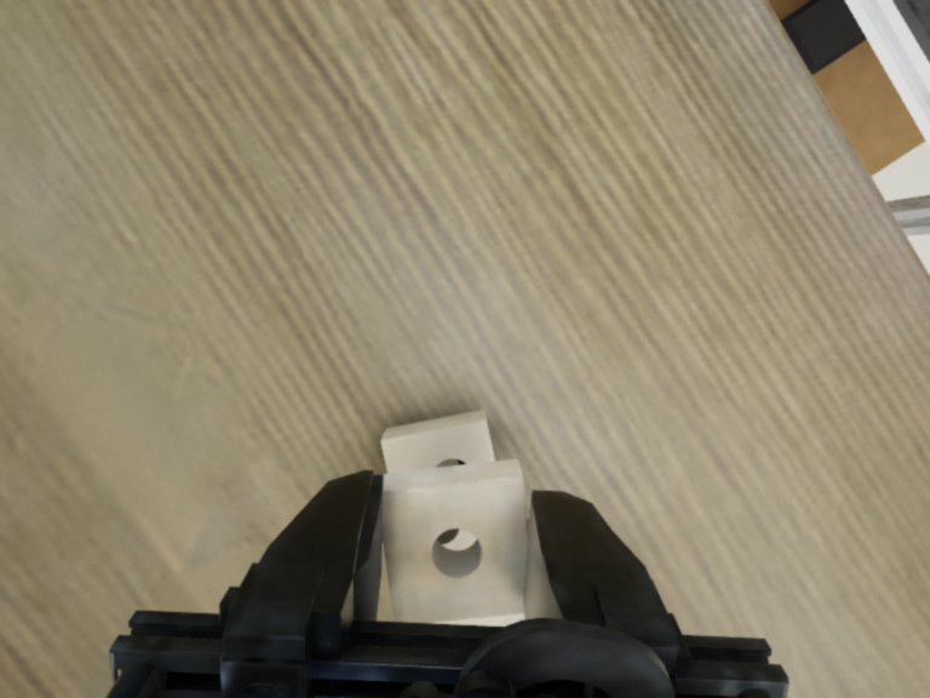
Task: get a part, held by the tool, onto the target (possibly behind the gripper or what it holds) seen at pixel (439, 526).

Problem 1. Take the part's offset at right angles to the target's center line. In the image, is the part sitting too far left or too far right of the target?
Right

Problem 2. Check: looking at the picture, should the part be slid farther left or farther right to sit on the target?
Farther left

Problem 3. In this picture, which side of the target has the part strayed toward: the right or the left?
It has strayed toward the right.

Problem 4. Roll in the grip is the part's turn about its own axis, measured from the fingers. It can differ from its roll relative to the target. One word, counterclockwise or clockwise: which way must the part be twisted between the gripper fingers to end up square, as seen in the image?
clockwise
